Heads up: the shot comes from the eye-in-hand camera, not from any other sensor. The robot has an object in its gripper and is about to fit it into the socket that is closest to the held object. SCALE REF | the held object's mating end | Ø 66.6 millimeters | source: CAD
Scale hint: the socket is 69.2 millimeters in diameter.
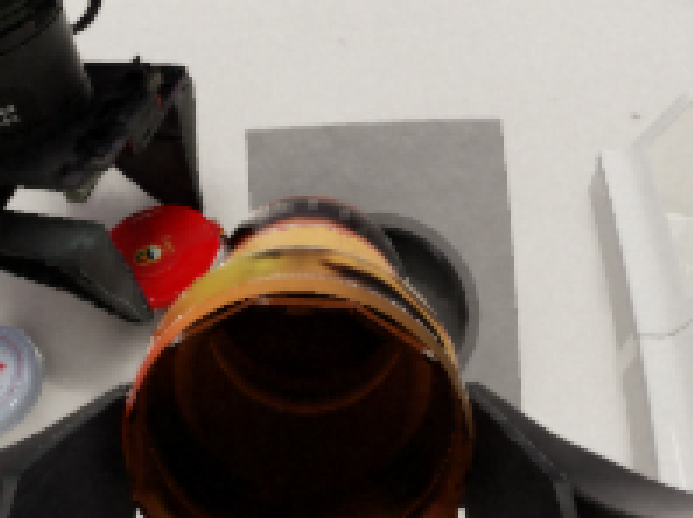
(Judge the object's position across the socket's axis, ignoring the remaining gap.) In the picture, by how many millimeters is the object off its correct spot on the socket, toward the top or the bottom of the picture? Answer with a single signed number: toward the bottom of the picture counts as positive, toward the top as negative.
-10.0 mm

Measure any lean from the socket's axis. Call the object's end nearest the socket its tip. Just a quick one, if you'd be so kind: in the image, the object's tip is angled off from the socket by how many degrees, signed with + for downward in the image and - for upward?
-15°

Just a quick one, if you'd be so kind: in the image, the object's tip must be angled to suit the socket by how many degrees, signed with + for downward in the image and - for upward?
+15°

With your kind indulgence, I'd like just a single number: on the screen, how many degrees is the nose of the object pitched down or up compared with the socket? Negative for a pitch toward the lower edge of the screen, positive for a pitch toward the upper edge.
+15°

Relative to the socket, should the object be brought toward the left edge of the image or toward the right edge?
It should be brought toward the right edge.

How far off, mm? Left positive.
27.0 mm

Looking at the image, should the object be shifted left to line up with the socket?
No
